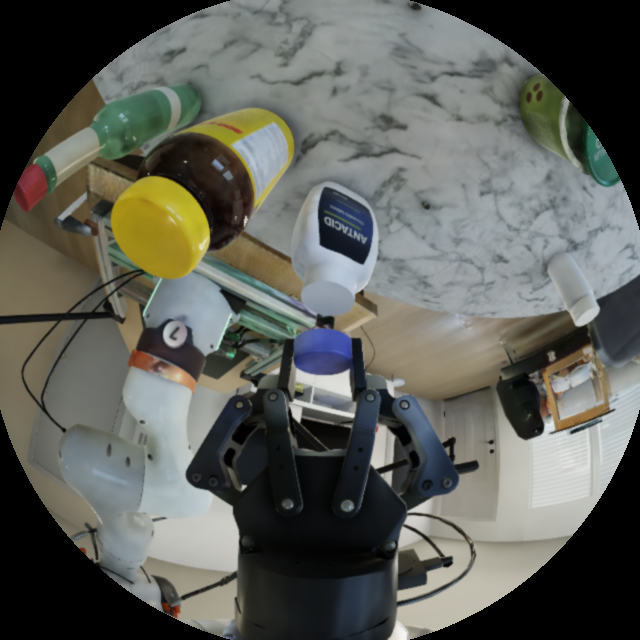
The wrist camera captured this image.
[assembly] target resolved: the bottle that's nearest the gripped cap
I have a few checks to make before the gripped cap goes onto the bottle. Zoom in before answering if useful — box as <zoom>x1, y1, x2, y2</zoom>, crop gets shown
<zoom>230, 240, 390, 400</zoom>
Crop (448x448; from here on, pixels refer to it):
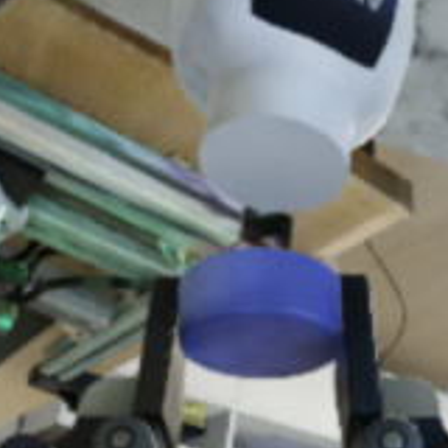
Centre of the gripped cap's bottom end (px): (261,291)
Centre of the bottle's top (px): (272,168)
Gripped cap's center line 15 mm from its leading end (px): (260,349)
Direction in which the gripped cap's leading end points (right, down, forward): [0.02, -0.82, 0.57]
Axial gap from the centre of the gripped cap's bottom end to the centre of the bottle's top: 0.0219 m
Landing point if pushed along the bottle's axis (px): (271,216)
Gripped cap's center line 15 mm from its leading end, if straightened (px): (253,349)
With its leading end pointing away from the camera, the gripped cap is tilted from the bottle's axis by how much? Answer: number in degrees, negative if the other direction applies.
+2
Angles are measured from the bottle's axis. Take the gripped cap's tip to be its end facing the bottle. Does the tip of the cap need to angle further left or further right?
Further right
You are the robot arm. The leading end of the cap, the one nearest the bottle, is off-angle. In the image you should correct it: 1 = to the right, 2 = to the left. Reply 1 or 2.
1
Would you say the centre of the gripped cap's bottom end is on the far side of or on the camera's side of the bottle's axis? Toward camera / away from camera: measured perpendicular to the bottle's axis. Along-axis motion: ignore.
Far side
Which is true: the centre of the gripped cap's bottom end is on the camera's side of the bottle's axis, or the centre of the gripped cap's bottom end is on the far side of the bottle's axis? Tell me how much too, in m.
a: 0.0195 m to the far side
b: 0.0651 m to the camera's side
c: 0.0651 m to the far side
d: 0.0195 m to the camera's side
a
